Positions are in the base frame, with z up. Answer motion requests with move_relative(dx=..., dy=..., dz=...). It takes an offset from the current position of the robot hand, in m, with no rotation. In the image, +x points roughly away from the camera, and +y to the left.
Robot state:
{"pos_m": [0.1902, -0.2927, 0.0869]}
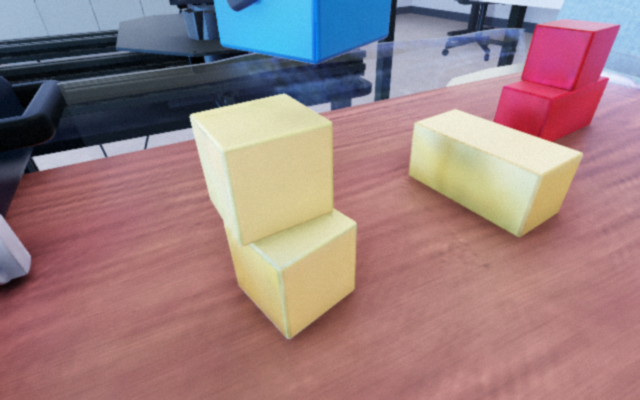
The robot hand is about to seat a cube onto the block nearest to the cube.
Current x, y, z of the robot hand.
[0.1902, -0.2927, 0.0869]

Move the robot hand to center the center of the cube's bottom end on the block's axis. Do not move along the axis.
move_relative(dx=0.0019, dy=0.0139, dz=0.0000)
